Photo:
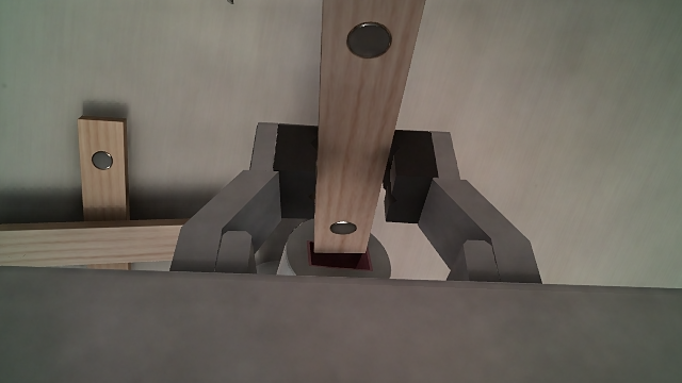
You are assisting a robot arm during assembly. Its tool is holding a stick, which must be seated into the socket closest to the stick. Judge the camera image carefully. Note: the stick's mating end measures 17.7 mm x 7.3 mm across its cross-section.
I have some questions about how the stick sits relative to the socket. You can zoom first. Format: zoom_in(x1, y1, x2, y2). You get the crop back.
zoom_in(200, 50, 470, 320)
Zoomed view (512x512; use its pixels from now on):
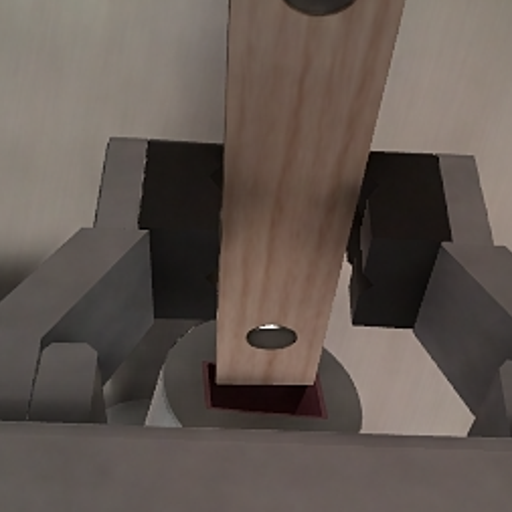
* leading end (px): [264, 367]
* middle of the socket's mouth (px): [264, 390]
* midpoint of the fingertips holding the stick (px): [287, 173]
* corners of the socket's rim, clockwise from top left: [207, 363], [313, 373], [322, 417], [211, 407]
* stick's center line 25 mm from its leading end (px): [273, 294]
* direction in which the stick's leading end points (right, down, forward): [-0.06, 0.55, 0.83]
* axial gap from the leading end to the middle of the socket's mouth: 6 mm
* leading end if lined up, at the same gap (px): [273, 369]
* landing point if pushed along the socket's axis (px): [255, 388]
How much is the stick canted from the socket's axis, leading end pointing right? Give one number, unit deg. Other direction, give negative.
7
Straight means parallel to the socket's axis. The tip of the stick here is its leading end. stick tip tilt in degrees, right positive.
7
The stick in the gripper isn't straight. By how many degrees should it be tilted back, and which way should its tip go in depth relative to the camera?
19°, tip toward the camera
